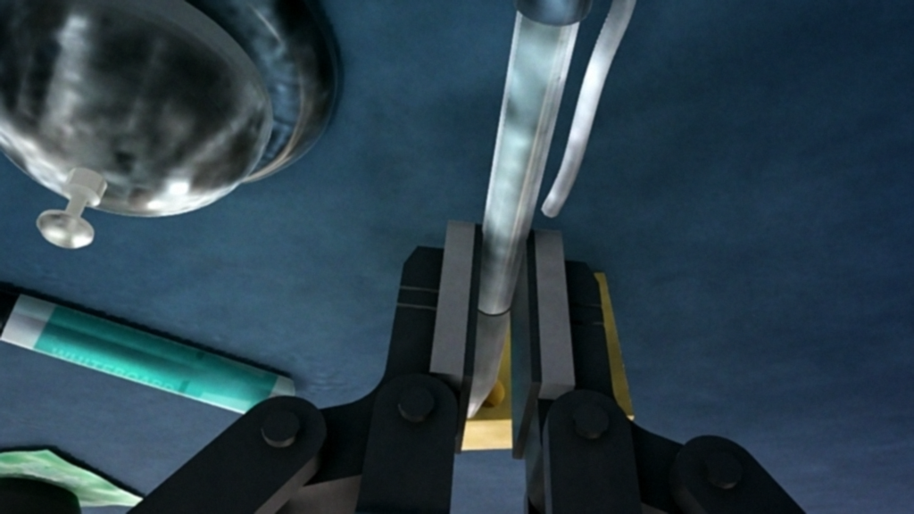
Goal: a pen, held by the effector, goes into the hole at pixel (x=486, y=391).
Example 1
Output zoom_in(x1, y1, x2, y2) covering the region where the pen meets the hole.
zoom_in(370, 354, 530, 514)
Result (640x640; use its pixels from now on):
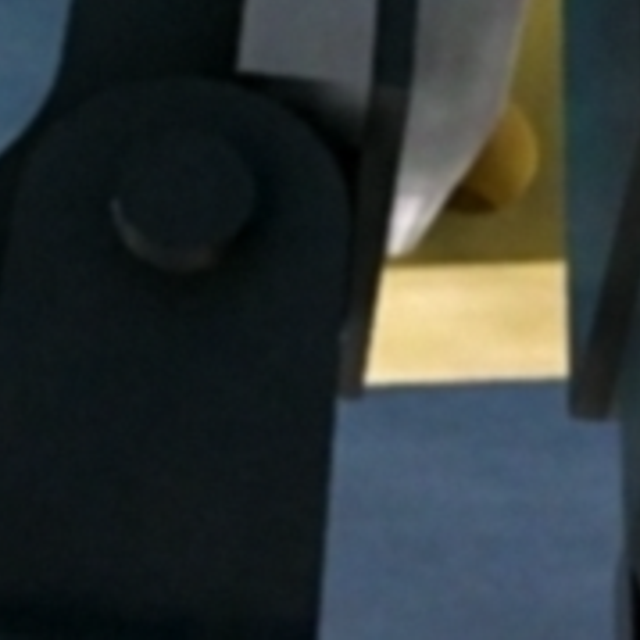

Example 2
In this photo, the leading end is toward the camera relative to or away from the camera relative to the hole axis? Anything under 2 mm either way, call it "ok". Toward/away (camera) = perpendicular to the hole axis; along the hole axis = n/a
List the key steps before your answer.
Leading end at (395, 234), hole at (466, 148)
Gap along the axis ≈ 2.5 mm
Pushed straight in, it lands at (391, 250)
Its miss has a component of 116.4 px toward the camera
Scale that way ≈ 13.94 px/mm
Offset = 116.4 / 13.94 = 8.4 mm
Answer: Toward

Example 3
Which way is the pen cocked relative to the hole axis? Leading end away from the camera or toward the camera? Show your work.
Leading end at (395, 234)
20 mm back along its center line: (423, 91)
If it were straight, that would be at (424, 101)
The difference has a component of 9.3 px away from the camera
At about 15.18 px/mm, that's 9.3 / 15.18 = 0.6 mm
Its tail end leans asin(0.6 / 20) = 2° that way, so its leading end points toward the camera
Answer: Toward
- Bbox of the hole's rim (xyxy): [396, 84, 537, 215]
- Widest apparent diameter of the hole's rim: 143 px
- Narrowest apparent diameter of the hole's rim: 129 px
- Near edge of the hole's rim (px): (452, 213)
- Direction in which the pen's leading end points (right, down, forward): [-0.07, 0.59, 0.80]
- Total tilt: 2°
